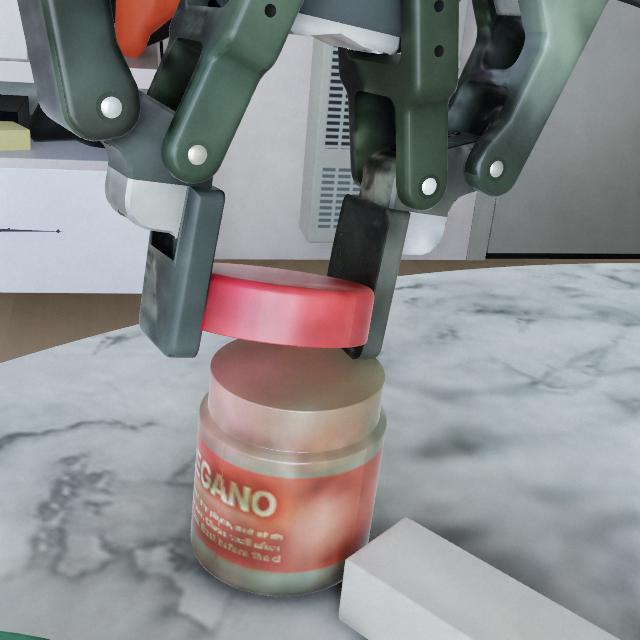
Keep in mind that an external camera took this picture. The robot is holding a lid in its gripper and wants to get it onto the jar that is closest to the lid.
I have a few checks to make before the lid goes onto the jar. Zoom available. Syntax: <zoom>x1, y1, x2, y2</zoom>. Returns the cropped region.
<zoom>30, 160, 390, 520</zoom>
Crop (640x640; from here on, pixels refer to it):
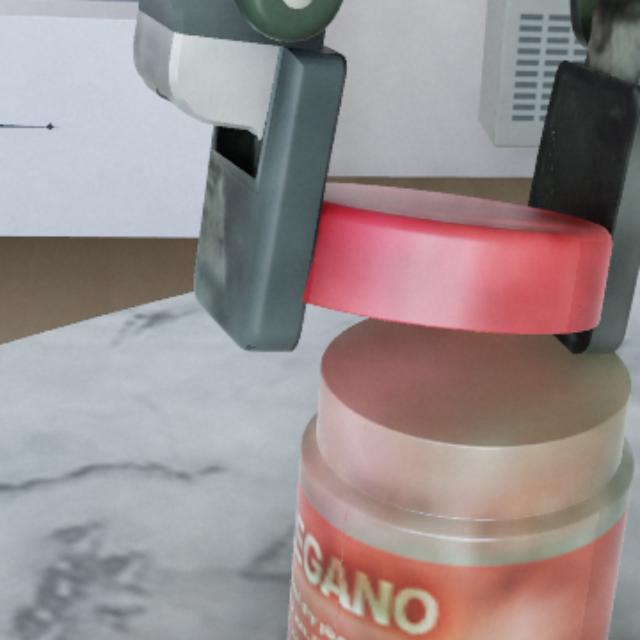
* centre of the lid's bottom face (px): (430, 299)
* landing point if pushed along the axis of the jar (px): (426, 360)

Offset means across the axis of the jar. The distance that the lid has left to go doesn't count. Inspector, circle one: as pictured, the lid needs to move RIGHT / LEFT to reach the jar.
Right

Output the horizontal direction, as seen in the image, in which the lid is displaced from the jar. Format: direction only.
left
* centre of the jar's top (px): (477, 366)

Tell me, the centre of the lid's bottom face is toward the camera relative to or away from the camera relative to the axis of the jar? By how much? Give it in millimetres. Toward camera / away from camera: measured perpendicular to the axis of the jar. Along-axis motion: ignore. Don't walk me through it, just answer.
away, 0.8 mm

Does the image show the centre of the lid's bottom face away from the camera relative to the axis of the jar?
yes
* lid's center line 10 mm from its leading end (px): (440, 224)

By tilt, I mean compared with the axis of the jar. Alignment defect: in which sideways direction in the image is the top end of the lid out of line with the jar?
Right

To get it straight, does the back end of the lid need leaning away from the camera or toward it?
Toward the camera

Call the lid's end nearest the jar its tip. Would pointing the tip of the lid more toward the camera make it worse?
Yes
